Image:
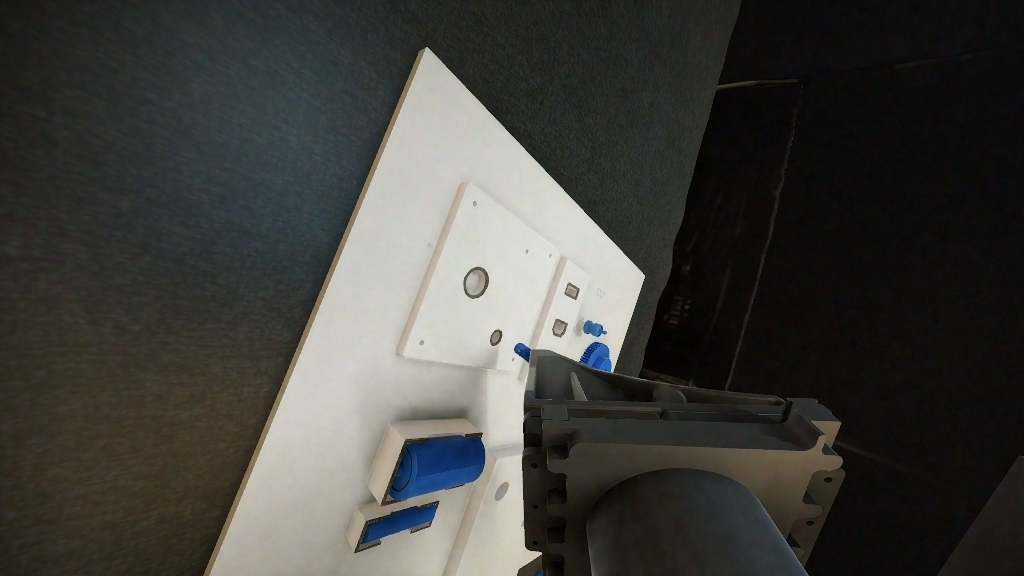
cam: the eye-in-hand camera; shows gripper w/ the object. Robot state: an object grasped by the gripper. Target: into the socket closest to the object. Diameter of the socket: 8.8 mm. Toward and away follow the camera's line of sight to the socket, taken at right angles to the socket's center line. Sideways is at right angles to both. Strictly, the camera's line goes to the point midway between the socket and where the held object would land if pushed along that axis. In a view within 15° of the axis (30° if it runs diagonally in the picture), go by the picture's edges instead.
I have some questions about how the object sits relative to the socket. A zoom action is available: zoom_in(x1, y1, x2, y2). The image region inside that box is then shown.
zoom_in(460, 290, 560, 390)
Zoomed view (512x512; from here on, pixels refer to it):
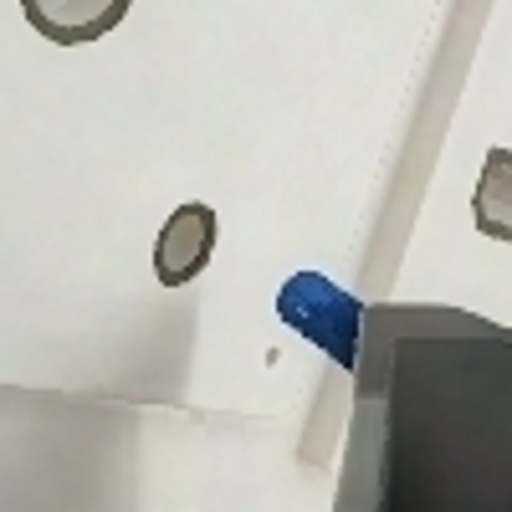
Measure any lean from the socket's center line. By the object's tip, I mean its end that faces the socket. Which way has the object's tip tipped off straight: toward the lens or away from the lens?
Away from the lens, by 9°.
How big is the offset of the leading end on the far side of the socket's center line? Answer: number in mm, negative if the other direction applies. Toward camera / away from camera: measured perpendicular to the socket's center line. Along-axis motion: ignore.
0.1
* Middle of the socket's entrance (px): (185, 244)
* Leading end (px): (300, 296)
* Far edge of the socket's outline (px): (203, 252)
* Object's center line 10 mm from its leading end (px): (344, 328)
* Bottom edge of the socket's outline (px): (173, 272)
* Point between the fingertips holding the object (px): (414, 356)
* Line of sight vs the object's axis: 45°
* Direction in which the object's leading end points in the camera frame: [-0.56, -0.27, 0.79]
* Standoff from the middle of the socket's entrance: 22.7 mm
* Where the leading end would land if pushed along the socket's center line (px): (186, 244)
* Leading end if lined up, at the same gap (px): (300, 296)
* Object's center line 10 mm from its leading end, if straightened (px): (356, 321)
